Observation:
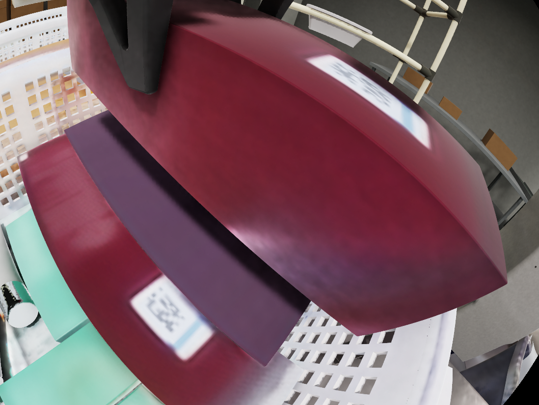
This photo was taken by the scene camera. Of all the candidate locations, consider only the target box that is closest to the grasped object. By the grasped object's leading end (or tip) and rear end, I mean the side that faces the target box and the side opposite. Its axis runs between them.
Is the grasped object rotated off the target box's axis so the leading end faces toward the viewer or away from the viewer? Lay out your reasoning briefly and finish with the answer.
If it were straight, the grasped object would be seen about 58° from end-on
It's seen about 51° from end-on
Its rear end leans 58 - 51 = 7° toward the viewer, so its leading end points away from the viewer
=> away

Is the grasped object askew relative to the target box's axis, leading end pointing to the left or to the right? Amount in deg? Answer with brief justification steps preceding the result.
Leading end at (194, 125)
50 mm back along its center line: (215, 22)
If it were straight, that would be at (215, 20)
The difference has a component of 1.0 px to the left
At about 2.67 px/mm, that's 1.0 / 2.67 = 0.4 mm
Its rear end leans asin(0.4 / 50) = 0° that way
=> 0°

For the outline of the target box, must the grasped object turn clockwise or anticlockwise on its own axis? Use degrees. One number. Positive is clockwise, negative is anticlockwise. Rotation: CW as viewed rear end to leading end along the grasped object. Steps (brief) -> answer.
Across its leading end, its midline runs from (103, 54) to (379, 279)
Matched to the target box, that would run from (107, 53) to (376, 285)
So it's rolled about 2° anticlockwise
=> +2

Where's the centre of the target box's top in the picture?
(154, 191)

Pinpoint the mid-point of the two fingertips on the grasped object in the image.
(201, 71)

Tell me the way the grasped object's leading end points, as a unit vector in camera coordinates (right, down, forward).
[-0.26, 0.61, 0.75]

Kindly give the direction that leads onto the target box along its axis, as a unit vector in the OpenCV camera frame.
[-0.24, 0.69, 0.68]

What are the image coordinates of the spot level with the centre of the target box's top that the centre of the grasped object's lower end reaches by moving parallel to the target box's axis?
(186, 192)

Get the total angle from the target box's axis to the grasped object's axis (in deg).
6

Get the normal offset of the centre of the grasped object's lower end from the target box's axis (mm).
19.4
